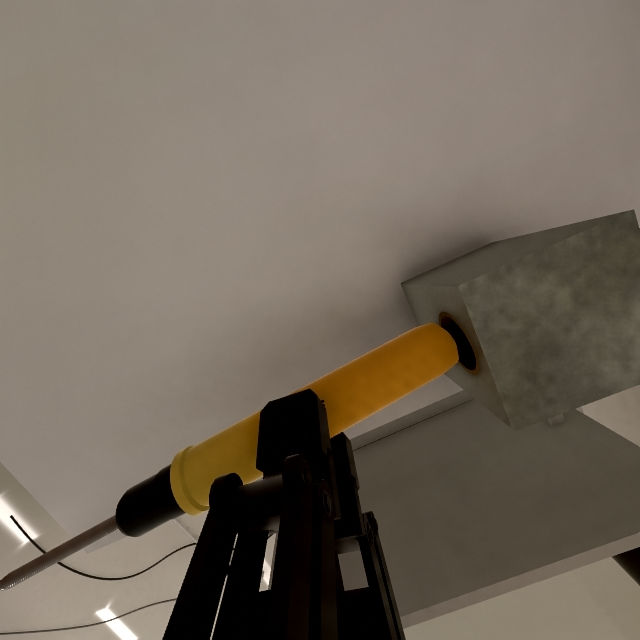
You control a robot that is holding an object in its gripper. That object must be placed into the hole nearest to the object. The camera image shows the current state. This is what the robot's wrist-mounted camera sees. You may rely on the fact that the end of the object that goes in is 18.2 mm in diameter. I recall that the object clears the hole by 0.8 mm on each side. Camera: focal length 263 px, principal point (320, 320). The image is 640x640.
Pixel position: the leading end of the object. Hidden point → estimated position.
(446, 340)
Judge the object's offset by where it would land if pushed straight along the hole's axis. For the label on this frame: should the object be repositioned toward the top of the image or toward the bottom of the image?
Bottom
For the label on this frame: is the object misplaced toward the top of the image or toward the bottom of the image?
Top
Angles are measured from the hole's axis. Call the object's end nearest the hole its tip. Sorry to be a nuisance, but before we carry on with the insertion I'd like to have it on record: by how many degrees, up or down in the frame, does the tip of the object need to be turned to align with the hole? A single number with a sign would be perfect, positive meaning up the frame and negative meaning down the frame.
-6°
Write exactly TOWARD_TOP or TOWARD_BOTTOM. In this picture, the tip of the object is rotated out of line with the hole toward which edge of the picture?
TOWARD_TOP
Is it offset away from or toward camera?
Away
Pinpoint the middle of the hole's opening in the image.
(457, 342)
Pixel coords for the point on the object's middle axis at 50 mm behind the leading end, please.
(320, 409)
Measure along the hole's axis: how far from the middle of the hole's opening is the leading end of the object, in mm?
2 mm
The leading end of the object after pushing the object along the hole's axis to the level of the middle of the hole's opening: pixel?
(452, 337)
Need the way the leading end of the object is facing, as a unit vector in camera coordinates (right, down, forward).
[0.88, -0.47, 0.04]
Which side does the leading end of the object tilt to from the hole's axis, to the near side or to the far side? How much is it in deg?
far side, 6 deg
